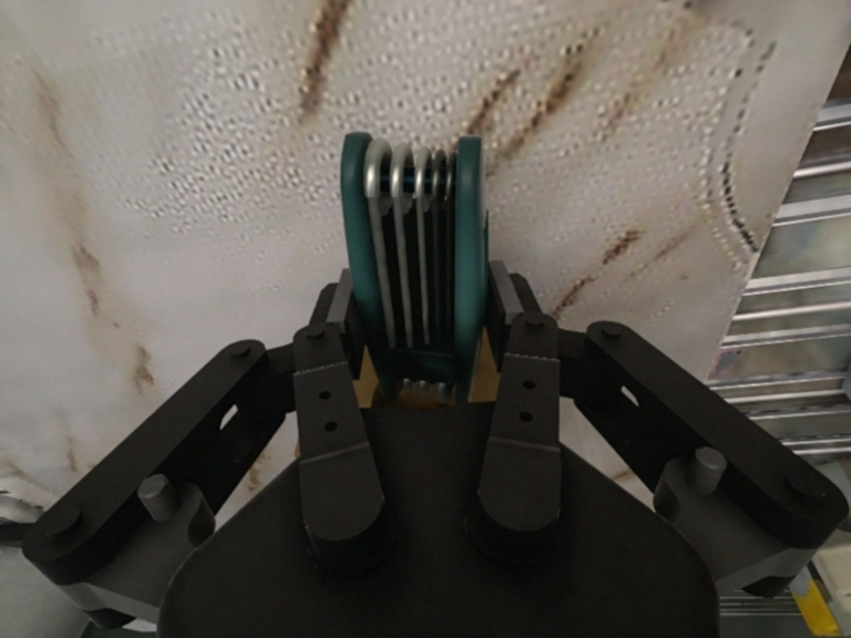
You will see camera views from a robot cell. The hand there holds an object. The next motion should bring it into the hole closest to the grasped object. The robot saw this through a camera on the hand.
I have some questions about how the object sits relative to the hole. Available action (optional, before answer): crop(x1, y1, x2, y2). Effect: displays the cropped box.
crop(180, 70, 630, 520)
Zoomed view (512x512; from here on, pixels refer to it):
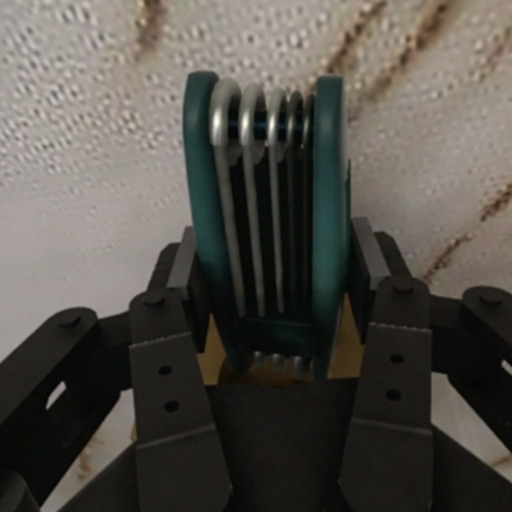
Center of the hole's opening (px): (273,384)
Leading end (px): (283,365)
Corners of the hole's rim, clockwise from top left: (221,354), (330,353), (333,418), (212,417)
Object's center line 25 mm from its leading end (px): (280,324)
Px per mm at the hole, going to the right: 2.5
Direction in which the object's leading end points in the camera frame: [0.04, 0.69, 0.73]
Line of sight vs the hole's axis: 33°
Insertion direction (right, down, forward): [0.05, 0.69, 0.72]
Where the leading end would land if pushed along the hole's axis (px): (284,382)
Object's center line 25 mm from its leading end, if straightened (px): (279,323)
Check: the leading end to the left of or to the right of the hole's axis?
Right
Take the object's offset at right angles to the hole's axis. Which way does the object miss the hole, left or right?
right
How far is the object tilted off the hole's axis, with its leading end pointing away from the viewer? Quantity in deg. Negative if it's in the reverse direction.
1
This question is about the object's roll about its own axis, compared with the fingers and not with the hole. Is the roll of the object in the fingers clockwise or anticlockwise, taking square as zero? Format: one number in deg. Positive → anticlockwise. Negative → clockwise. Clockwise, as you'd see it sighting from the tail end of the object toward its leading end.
-12
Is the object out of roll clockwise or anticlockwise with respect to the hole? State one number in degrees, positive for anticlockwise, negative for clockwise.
-8
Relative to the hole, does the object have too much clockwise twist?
Yes.
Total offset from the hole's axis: 0.44 cm
